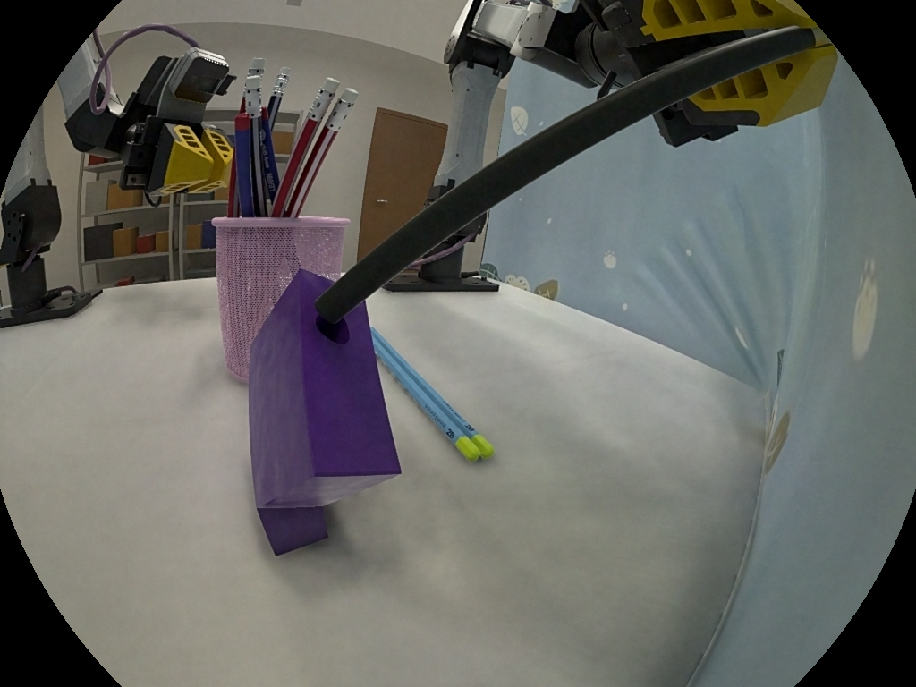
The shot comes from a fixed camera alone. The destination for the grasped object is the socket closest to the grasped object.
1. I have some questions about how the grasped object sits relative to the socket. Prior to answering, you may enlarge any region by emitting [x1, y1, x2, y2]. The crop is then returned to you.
[250, 200, 420, 370]
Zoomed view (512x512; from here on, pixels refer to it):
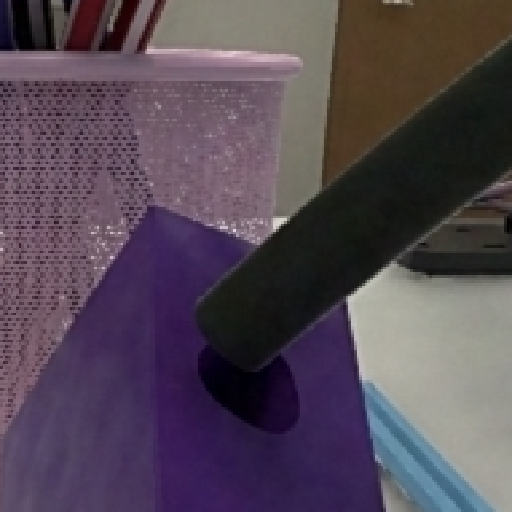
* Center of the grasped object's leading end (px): (232, 329)
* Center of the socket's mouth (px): (252, 380)
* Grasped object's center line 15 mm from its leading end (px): (367, 214)
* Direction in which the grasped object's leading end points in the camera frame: [-0.81, 0.48, 0.34]
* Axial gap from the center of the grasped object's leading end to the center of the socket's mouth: 5 mm
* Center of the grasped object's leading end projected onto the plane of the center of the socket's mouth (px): (202, 365)
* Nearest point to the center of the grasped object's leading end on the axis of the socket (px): (283, 346)
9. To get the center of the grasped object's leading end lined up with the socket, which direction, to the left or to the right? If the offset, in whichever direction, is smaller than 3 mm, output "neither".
Right
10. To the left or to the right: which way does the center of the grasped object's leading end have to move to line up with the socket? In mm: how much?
Right, 4 mm
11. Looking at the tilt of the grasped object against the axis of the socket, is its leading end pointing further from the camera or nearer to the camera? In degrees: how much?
Nearer, 4.6°
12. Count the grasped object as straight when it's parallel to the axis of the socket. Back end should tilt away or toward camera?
toward
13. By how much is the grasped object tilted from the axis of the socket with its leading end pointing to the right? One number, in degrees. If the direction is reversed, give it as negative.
-6.6
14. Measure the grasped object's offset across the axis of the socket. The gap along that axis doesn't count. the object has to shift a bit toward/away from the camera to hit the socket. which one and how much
away, 3 mm
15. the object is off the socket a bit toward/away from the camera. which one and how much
toward, 3 mm
